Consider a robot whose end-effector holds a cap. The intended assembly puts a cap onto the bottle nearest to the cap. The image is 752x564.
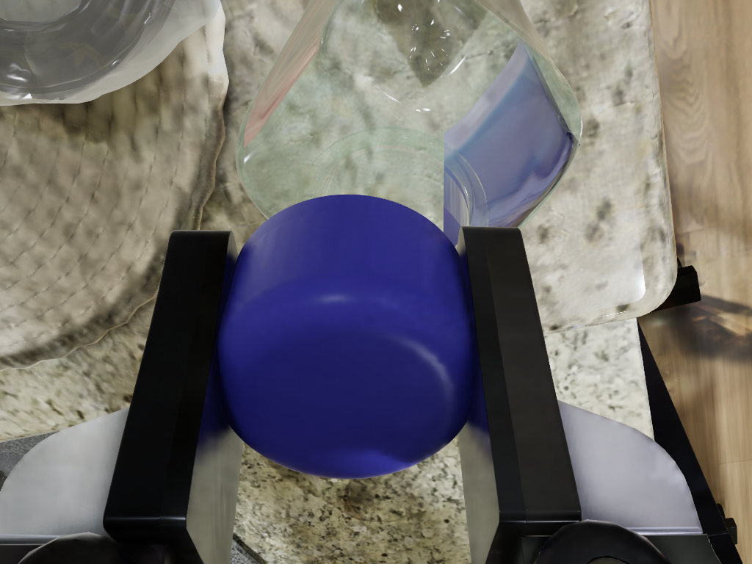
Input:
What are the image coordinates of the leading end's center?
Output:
[350, 296]
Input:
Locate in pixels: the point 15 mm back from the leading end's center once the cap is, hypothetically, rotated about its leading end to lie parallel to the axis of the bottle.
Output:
[333, 367]
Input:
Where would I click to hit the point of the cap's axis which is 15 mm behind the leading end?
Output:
[347, 375]
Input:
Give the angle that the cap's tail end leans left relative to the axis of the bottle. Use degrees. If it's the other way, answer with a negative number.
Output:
-7
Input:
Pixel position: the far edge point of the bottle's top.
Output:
[369, 334]
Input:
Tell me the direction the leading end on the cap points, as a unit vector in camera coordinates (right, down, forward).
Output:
[-0.01, -0.59, 0.81]
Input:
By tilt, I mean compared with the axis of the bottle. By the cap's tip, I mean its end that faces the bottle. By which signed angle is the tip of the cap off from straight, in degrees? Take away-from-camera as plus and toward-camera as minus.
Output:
-3°
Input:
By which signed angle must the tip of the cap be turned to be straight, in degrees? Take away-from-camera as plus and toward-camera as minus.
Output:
+3°
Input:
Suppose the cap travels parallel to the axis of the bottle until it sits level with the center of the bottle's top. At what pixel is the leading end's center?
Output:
[358, 261]
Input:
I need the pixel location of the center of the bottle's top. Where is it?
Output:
[383, 265]
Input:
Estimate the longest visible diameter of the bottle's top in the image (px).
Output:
174
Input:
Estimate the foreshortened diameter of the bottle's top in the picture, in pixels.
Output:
149
